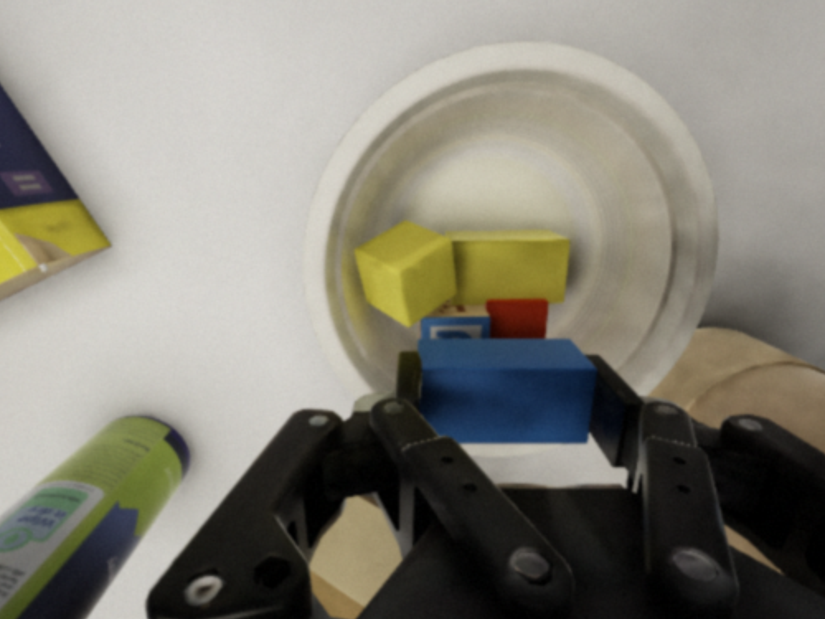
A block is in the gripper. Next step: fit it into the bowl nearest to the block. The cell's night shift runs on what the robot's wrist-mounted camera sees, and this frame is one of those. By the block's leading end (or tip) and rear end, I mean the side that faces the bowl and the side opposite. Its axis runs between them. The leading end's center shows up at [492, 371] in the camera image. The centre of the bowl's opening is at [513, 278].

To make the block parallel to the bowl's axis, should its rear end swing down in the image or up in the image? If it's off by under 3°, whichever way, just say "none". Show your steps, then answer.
Leading end at [492, 371]
20 mm back along its center line: [500, 395]
If it were straight, that would be at [503, 395]
The difference has a component of 0.2 px down in the image
At about 2.58 px/mm, that's 0.2 / 2.58 = 0.1 mm
Its rear end leans asin(0.1 / 20) = 0° that way
So: none
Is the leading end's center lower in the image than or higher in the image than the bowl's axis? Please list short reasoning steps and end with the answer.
Leading end at [492, 371], bowl at [513, 278]
Gap along the axis ≈ 3.1 mm
Pushed straight in, it lands at [490, 368]
Its miss has a component of 89.7 px down in the image
Scale that way ≈ 2.47 px/mm
Offset = 89.7 / 2.47 = 36.3 mm
So: Lower
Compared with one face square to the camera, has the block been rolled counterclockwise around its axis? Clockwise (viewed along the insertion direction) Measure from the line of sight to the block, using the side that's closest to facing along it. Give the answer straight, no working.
No
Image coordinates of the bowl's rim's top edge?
[526, 68]
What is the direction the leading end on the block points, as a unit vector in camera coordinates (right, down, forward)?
[0.00, -0.32, 0.95]
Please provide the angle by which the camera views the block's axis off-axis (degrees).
26
